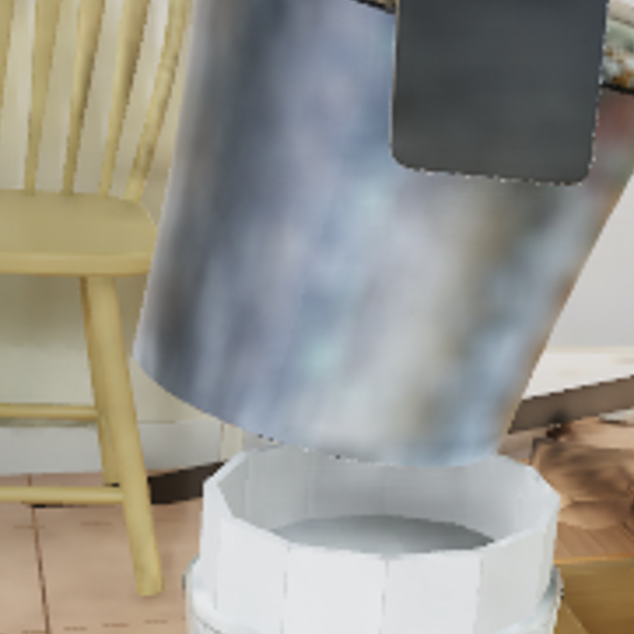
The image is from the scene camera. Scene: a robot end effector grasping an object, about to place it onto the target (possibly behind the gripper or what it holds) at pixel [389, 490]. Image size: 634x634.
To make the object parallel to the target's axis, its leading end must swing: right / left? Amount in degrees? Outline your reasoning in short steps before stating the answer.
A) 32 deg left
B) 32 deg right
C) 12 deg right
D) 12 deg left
Leading end at (326, 392)
30 mm back along its center line: (395, 186)
If it were straight, that would be at (344, 176)
The difference has a component of 52.0 px right
At about 8.14 px/mm, that's 52.0 / 8.14 = 6.4 mm
Its top leans asin(6.4 / 30) = 12° that way, so its leading end points left
Answer: C

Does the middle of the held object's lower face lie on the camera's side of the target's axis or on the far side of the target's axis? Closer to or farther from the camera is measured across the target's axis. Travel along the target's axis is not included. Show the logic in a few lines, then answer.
Leading end at (326, 392), target at (389, 490)
Gap along the axis ≈ 8.9 mm
Pushed straight on, it lands at (321, 453)
Its miss has a component of 33.7 px away from the camera
Scale that way ≈ 2.77 px/mm
Offset = 33.7 / 2.77 = 12.2 mm
Answer: Far side

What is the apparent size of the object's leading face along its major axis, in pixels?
381 px

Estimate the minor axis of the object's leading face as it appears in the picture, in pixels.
112 px

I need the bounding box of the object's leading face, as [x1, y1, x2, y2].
[132, 323, 502, 468]

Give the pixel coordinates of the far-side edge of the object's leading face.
(333, 342)
